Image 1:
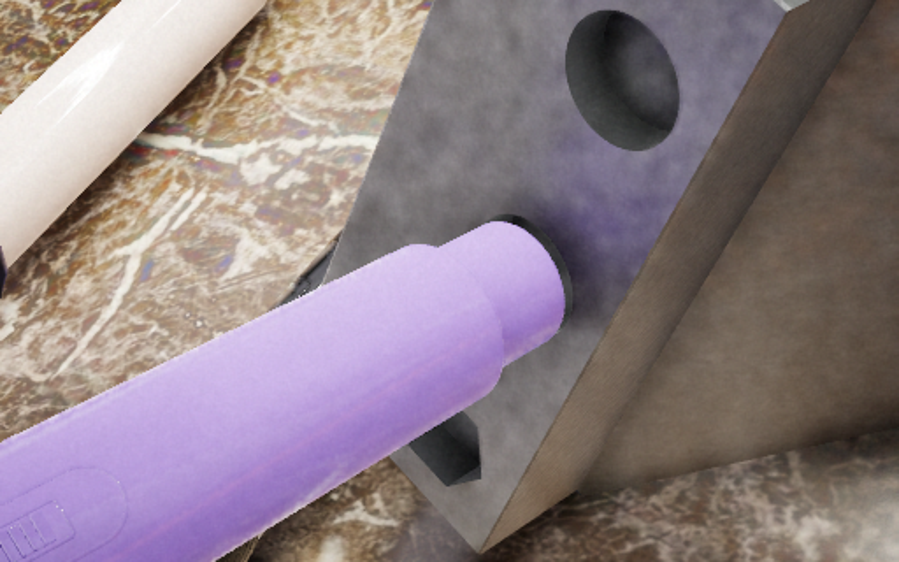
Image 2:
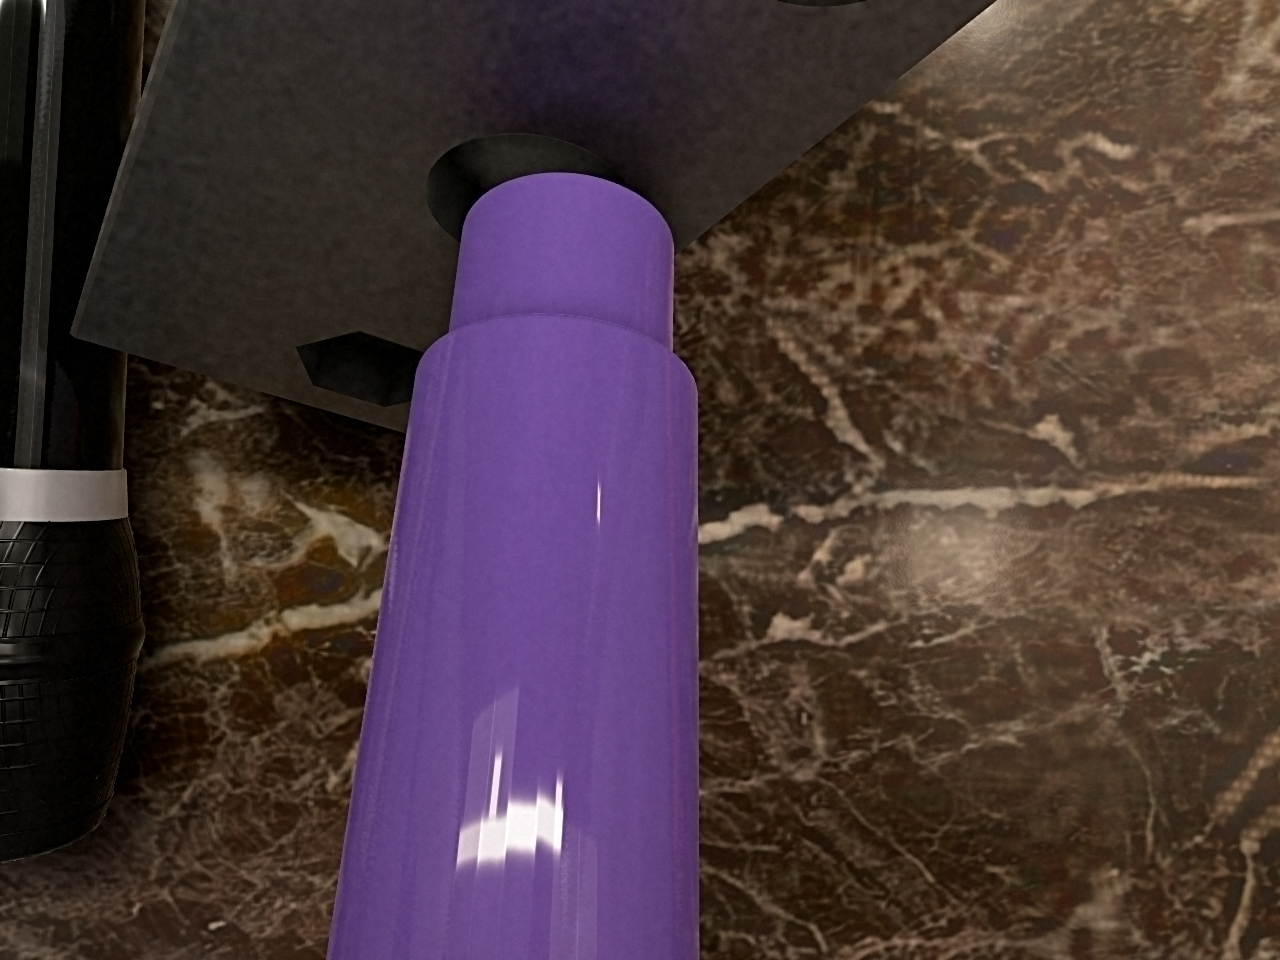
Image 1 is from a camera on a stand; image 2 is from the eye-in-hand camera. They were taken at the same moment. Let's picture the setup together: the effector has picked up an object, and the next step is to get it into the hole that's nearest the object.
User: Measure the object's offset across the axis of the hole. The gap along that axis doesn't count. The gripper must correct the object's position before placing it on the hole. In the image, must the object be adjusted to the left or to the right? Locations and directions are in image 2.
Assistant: To the left
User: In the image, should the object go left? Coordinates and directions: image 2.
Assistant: Yes
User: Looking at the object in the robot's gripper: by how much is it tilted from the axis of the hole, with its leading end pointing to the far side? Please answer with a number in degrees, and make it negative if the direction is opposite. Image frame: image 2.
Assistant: 0
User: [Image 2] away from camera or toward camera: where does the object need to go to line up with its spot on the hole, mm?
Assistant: away from camera, 3.6 mm
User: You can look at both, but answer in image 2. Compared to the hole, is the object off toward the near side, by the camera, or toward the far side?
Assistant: Toward the near side, 3.6 mm.
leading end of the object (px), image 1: (517, 281)
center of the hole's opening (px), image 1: (522, 276)
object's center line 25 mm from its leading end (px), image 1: (426, 331)
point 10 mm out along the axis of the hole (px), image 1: (487, 295)
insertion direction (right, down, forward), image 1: [0.69, -0.37, 0.62]
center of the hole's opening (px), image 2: (530, 206)
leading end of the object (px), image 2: (569, 238)
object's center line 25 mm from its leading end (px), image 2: (555, 424)
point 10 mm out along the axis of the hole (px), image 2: (524, 273)
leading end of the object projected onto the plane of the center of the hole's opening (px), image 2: (572, 192)
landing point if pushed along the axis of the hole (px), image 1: (541, 268)
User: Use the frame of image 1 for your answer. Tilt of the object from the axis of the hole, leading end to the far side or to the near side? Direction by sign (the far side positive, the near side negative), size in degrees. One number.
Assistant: 0
